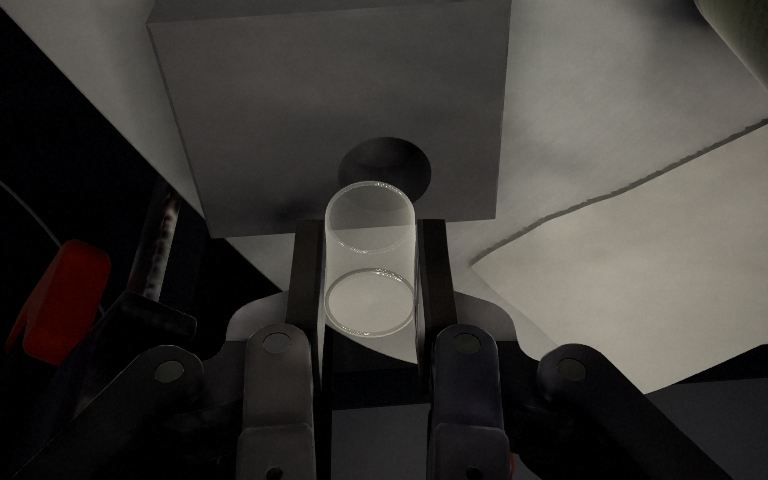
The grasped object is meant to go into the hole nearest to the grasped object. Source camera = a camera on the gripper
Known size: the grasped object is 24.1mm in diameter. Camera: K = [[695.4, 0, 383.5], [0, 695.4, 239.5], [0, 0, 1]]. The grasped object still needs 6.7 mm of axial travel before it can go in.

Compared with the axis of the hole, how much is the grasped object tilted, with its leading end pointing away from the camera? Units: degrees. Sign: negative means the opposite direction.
+5
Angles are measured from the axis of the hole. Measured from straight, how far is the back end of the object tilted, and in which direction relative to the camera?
5°, toward the camera
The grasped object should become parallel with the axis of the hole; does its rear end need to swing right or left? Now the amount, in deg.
right, 1°
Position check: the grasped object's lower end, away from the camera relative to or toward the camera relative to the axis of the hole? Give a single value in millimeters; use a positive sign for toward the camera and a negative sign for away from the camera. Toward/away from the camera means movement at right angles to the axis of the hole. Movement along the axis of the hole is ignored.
-8.7
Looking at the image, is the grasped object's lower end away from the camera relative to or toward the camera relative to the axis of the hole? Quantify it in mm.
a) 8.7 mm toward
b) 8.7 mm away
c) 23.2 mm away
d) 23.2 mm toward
b
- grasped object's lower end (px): (370, 218)
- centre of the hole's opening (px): (384, 175)
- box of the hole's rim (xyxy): [338, 137, 431, 211]
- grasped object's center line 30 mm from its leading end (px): (371, 293)
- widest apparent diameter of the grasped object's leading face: 89 px
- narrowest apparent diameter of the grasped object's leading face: 72 px
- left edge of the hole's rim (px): (337, 178)
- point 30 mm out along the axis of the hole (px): (390, 254)
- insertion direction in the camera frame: [-0.04, -0.68, 0.73]
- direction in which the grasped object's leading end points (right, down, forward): [-0.03, -0.62, 0.78]
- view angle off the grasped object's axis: 37°
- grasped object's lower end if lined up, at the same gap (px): (385, 191)
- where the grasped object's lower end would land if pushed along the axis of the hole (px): (369, 201)
